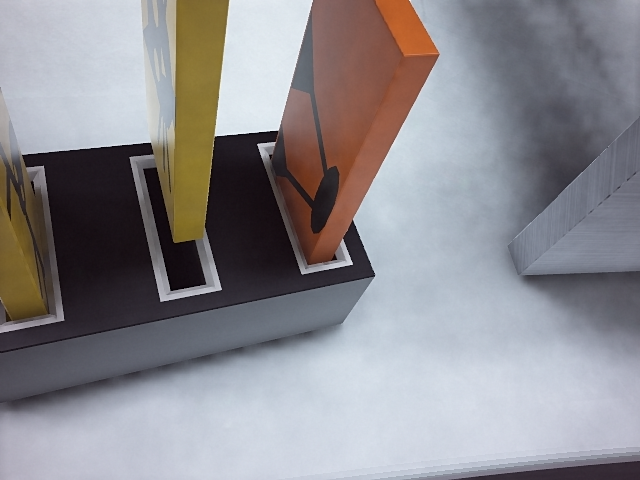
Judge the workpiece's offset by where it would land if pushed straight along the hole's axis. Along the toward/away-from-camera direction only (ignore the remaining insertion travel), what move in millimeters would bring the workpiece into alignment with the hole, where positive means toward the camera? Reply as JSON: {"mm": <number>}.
{"mm": 8.4}
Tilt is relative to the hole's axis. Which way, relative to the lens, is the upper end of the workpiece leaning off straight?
Toward the lens
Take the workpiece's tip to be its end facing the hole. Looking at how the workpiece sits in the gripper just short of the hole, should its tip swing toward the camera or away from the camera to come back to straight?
Its tip should swing 3.1° toward the camera.
